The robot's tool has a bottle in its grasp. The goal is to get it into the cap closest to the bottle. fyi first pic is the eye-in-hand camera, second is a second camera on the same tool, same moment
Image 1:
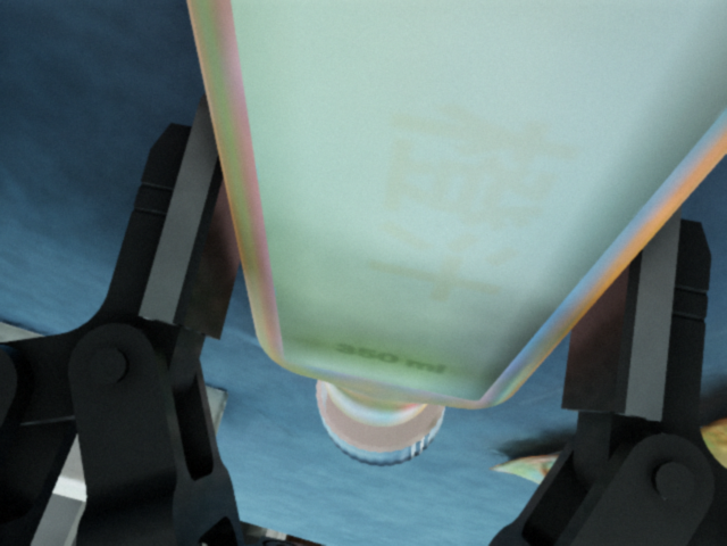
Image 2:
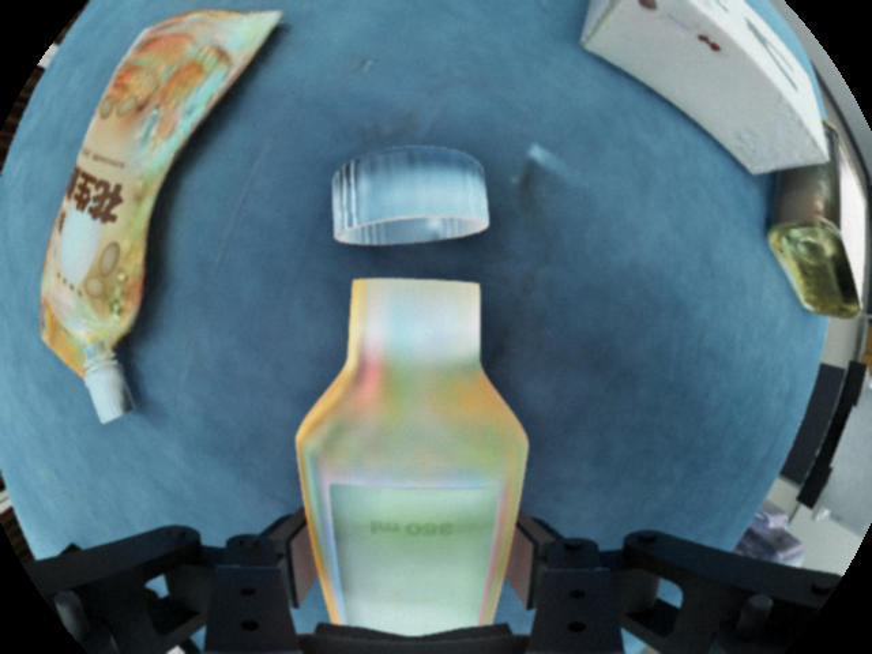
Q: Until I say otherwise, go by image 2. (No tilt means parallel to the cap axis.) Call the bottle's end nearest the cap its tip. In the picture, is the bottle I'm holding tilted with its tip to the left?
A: No
